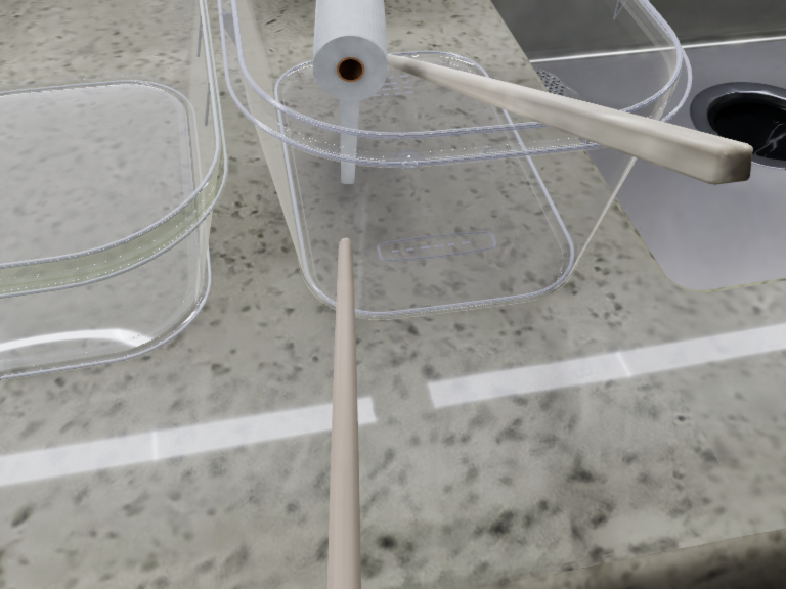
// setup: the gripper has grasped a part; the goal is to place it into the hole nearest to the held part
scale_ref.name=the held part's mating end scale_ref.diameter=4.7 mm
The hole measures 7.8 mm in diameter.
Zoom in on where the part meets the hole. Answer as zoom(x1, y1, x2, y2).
zoom(170, 0, 540, 370)
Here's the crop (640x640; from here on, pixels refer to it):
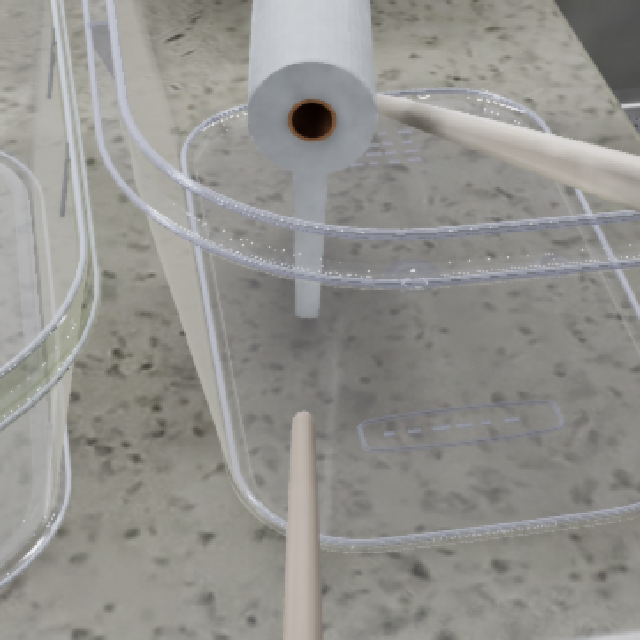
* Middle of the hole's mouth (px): (312,120)
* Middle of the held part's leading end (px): (303,415)
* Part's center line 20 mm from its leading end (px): (303,513)
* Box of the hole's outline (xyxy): [291, 102, 332, 138]
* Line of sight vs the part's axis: 42.4 degrees
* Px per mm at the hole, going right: 5.2
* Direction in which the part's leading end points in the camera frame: [-0.04, -0.72, 0.69]
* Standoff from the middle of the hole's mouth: 84.8 mm
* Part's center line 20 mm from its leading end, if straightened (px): (303,514)
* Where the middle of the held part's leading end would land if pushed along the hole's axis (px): (303,110)
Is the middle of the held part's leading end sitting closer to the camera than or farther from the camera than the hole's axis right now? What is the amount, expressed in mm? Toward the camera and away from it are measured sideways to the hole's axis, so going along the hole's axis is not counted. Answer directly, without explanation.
2.2 mm closer
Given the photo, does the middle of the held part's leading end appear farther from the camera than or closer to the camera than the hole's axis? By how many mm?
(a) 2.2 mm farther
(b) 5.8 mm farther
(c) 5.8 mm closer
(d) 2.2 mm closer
d
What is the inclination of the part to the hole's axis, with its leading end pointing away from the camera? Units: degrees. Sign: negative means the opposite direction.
0.8
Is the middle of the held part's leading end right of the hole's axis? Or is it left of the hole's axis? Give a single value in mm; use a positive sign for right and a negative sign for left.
-1.6
